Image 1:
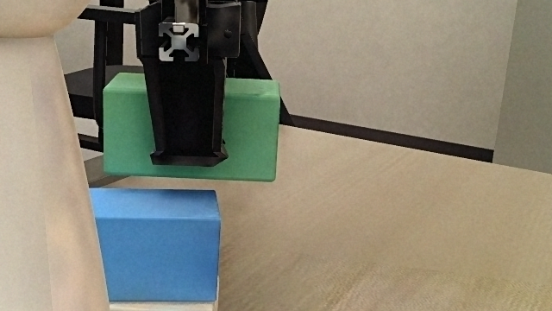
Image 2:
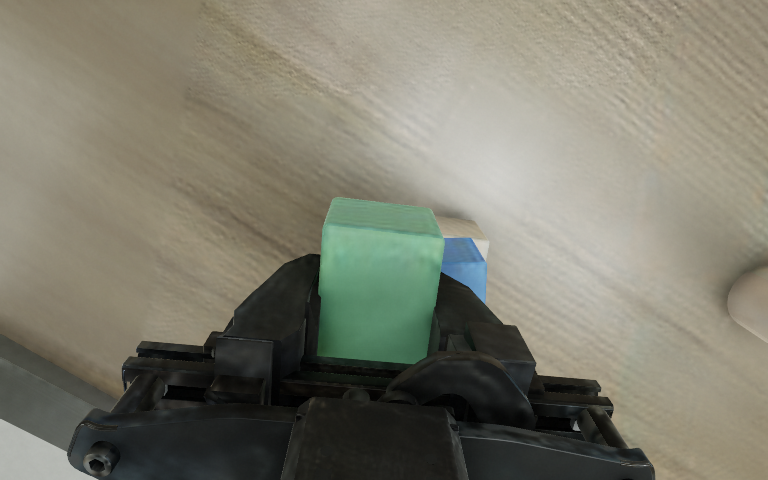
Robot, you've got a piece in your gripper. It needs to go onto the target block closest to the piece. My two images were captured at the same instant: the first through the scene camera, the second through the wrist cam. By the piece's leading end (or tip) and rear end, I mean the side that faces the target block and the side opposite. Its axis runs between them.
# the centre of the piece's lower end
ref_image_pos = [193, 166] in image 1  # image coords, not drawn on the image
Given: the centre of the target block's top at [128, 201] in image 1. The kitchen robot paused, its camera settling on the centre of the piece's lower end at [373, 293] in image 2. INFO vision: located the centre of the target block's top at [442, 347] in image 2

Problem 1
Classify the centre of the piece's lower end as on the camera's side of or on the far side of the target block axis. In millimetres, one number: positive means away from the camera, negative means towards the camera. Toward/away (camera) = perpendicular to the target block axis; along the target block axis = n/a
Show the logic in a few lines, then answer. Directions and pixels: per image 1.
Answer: Image 1: leading end at [193, 166], target block at [128, 201]
Image 2: leading end at [373, 293], target block at [442, 347]
Let g be the gap along the axis, d the offset away from image 1's camera, and s the offset to the right in image 1
s ≈ 21.2 mm
In image 1 it looks 12.5 mm out along the axis: 0.94 g + 0.34 d - 0.02 s = 12.5
In image 2 it looks -16.5 mm across the axis (right is positive): -0.97 d + 0.24 s = -16.5
Solving: g = 5.7 mm, d = 22.3 mm
Answer: 22.3
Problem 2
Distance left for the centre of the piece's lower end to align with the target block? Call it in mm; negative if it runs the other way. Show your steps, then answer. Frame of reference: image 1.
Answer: Leading end at [193, 166], target block at [128, 201]
Gap along the axis ≈ 5.6 mm
Pushed straight on, it lands at [193, 181]
Its miss has a component of 63.5 px right
Scale that way ≈ 2.99 px/mm
Offset = 63.5 / 2.99 = 21.2 mm
Answer: 21.2
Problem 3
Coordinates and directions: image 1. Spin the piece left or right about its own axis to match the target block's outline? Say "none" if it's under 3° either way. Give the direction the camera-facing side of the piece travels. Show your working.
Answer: Across its leading end, its midline runs from [110, 162] to [275, 170]
Matched to the target block, that would run from [109, 166] to [274, 167]
So it's rolled about 8° left
Answer: right
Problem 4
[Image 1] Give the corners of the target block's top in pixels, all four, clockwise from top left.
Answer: [40, 186], [215, 188], [223, 218], [27, 216]
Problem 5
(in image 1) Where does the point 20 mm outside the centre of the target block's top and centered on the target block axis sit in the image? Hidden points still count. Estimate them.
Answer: [130, 141]
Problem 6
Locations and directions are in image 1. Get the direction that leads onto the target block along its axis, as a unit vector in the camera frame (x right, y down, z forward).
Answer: [-0.07, 0.96, 0.27]
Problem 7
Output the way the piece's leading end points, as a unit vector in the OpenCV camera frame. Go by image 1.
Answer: [-0.06, 0.96, 0.28]
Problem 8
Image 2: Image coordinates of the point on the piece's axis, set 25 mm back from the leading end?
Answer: [372, 331]
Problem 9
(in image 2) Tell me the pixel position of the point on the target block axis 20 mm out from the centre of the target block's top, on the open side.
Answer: [450, 380]
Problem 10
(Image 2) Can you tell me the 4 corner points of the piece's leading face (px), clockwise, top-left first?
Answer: [332, 195], [433, 205], [409, 380], [318, 372]
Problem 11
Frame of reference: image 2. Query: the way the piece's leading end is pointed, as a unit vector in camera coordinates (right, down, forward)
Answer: [-0.02, -0.30, 0.95]
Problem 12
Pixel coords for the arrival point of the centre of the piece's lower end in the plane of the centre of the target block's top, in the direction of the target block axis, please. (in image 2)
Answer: [373, 286]
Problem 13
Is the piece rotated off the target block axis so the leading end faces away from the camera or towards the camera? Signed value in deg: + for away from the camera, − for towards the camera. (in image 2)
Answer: -1
